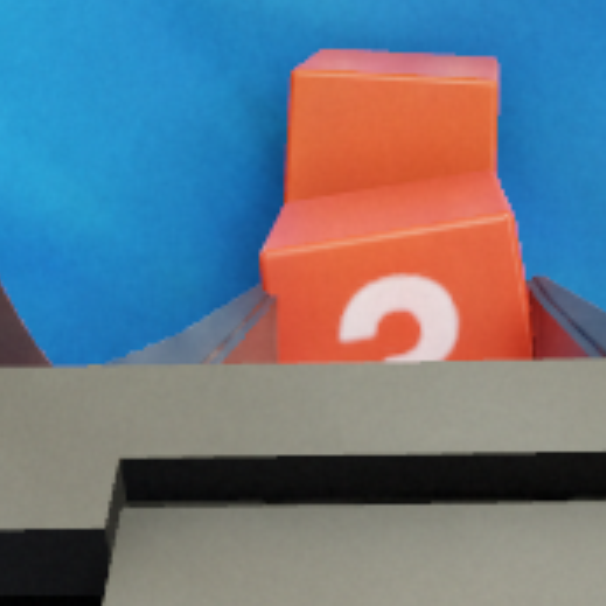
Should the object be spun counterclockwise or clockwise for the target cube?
Clockwise

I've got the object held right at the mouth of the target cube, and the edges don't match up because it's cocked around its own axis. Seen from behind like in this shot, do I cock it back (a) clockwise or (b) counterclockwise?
a

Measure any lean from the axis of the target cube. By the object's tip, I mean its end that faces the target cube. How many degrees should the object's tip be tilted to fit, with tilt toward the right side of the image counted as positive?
4°

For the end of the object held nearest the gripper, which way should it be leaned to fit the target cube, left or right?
left

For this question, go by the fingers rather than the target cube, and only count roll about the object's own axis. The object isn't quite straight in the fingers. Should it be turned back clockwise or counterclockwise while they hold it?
It should be turned back clockwise, 8 degrees.

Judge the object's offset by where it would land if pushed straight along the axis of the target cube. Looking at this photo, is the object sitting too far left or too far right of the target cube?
It's sitting too far right.

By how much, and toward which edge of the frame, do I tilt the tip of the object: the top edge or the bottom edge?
2° toward the top edge

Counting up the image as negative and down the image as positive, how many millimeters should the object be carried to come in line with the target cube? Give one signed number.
-14.3 mm

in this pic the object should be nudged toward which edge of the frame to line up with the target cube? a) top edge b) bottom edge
a
